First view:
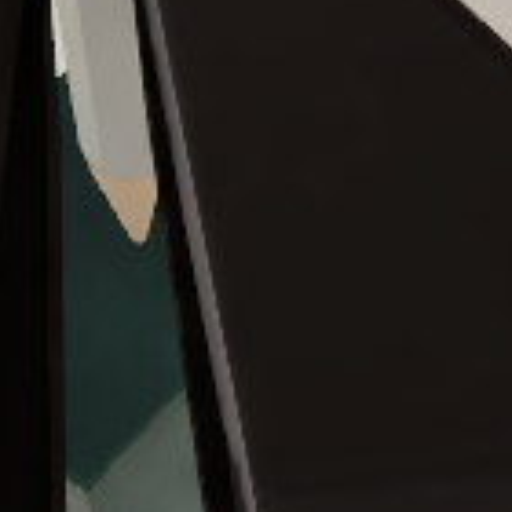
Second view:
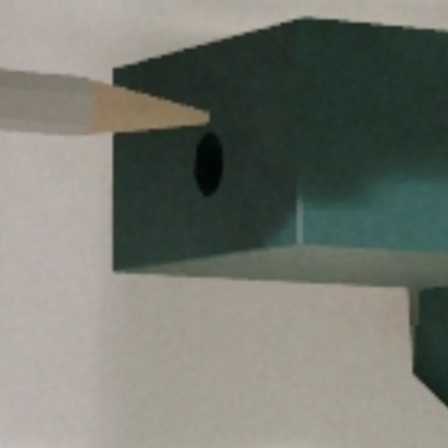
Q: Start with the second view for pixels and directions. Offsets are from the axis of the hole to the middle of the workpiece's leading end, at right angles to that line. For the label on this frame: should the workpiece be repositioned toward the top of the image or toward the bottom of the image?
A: Bottom
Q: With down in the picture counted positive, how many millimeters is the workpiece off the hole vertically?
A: -4.8 mm
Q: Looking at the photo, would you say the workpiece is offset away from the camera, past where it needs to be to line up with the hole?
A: No
